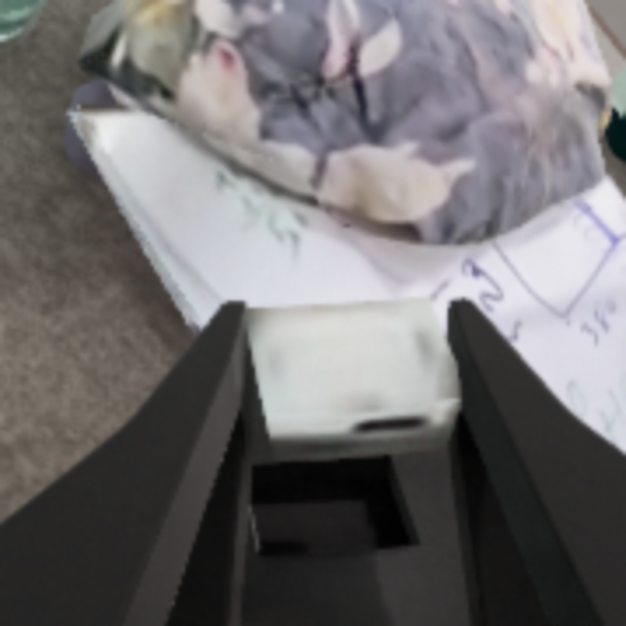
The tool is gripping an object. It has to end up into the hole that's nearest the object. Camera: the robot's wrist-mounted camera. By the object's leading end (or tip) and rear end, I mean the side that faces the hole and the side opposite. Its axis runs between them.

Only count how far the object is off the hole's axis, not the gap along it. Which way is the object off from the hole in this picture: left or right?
right

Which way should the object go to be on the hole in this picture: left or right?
left

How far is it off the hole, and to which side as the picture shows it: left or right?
4.2 mm to the right

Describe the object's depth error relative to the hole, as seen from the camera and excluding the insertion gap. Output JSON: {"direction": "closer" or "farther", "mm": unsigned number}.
{"direction": "farther", "mm": 5.4}

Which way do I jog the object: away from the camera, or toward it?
toward

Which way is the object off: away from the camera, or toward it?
away
